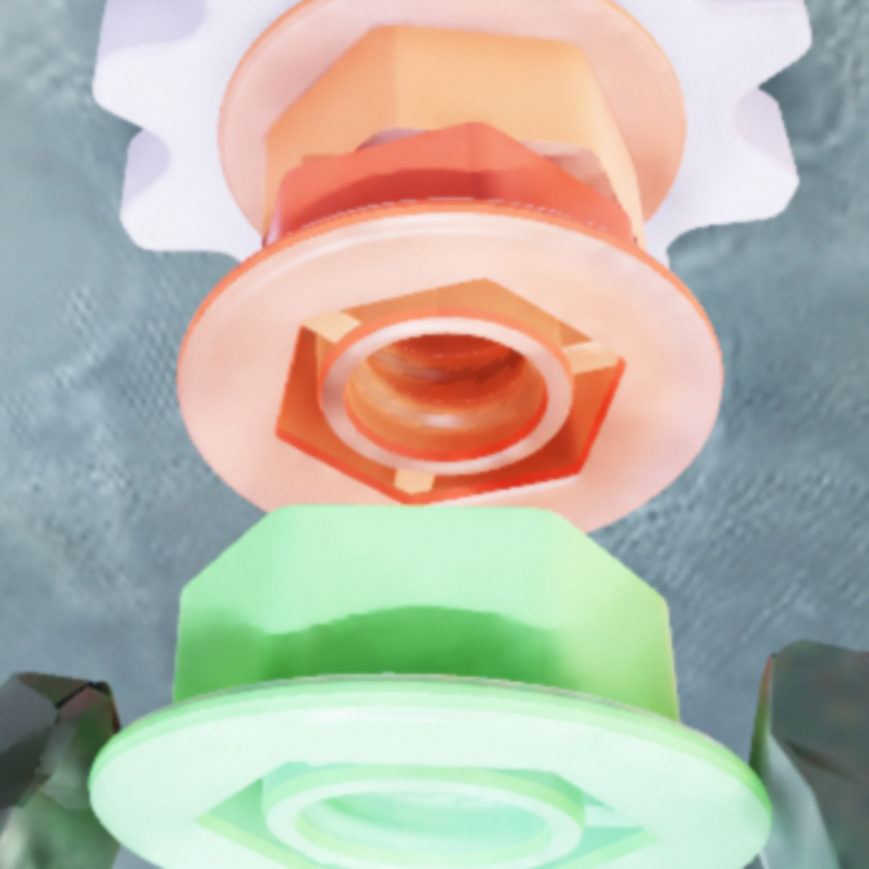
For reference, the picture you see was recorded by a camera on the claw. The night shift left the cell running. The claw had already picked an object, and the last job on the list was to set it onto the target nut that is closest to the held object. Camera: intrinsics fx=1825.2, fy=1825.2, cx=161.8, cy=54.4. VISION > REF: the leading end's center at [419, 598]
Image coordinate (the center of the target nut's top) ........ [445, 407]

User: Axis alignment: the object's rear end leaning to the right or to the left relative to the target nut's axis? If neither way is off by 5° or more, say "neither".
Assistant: neither
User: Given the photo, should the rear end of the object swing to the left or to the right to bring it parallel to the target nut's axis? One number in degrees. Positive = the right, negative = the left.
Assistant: 1.5
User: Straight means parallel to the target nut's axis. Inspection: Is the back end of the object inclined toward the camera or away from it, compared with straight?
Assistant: The back end is inclined 10.3° away from the camera.
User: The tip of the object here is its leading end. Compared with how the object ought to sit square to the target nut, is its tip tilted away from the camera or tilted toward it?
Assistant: Toward it
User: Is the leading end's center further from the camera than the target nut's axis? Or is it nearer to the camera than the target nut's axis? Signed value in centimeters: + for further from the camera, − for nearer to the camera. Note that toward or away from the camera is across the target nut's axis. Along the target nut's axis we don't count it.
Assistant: -0.52
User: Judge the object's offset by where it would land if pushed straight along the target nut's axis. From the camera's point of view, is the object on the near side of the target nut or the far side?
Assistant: The near side.
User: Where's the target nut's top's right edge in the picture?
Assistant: [726, 402]
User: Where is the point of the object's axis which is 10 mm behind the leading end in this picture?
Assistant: [421, 782]
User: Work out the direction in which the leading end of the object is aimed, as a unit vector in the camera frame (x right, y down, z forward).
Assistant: [0.08, -0.78, 0.63]
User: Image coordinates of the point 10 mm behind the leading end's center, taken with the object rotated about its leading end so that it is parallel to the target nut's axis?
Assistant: [425, 768]
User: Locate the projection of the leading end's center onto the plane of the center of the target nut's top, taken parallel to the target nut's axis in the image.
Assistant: [410, 356]
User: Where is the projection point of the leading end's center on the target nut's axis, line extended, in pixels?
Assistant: [459, 648]
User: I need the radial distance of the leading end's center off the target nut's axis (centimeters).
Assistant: 0.56 cm
